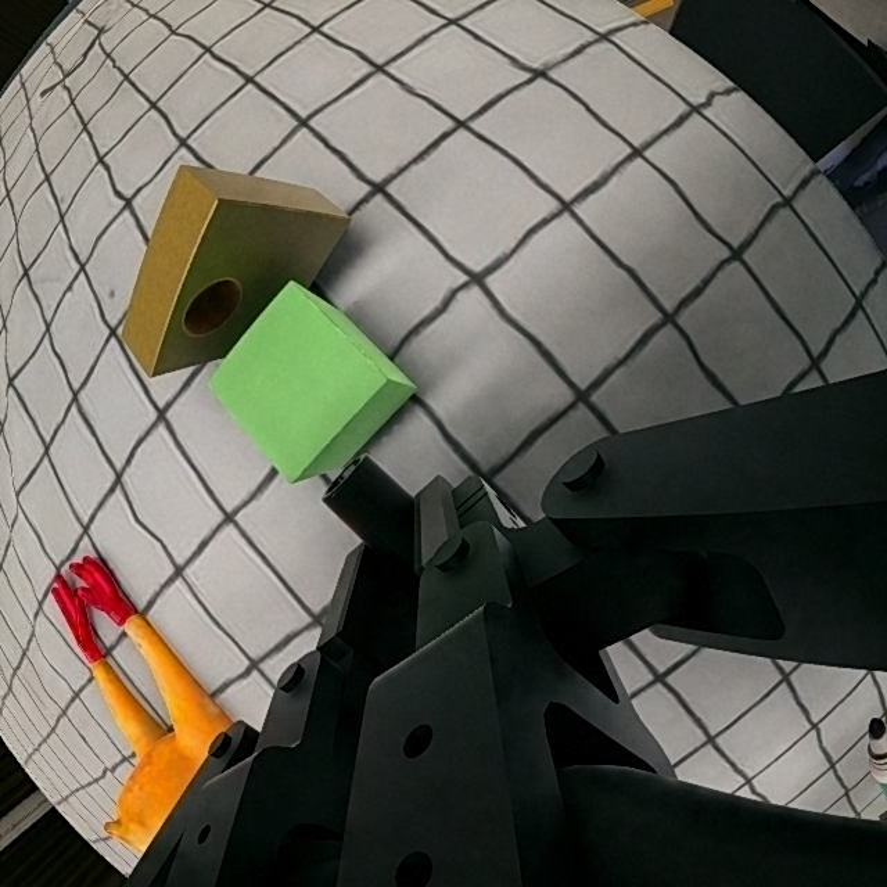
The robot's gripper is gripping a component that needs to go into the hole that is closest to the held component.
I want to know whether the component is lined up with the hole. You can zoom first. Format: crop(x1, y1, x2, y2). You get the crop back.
crop(20, 150, 470, 600)
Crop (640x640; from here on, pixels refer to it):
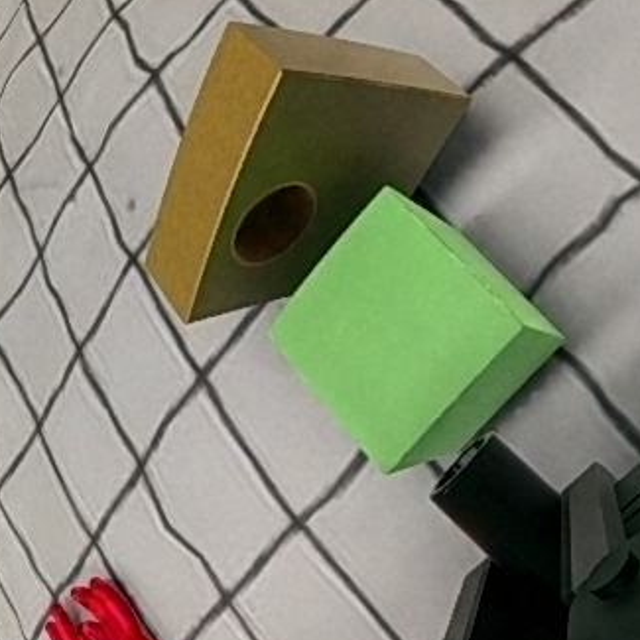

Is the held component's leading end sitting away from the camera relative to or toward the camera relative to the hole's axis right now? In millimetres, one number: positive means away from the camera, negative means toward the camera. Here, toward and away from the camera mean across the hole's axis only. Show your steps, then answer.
Leading end at (459, 463), hole at (275, 225)
Gap along the axis ≈ 54.4 mm
Pushed straight in, it lands at (248, 229)
Its miss has a component of 14.8 px toward the camera
Scale that way ≈ 3.27 px/mm
Offset = 14.8 / 3.27 = 4.5 mm
Answer: -4.5

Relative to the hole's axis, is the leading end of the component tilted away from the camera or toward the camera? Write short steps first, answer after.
If it were straight, the component would be seen about 81° from end-on
It's seen about 97° from end-on
Its tail end leans 97 - 81 = 16° away from the camera, so its leading end points toward the camera
Answer: toward

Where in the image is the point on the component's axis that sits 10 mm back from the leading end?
(508, 510)

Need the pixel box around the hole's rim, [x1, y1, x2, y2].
[234, 185, 313, 263]

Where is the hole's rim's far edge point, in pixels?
(291, 244)

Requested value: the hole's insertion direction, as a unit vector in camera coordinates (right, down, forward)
[-0.71, -0.70, 0.04]

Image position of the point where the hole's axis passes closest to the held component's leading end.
(481, 448)
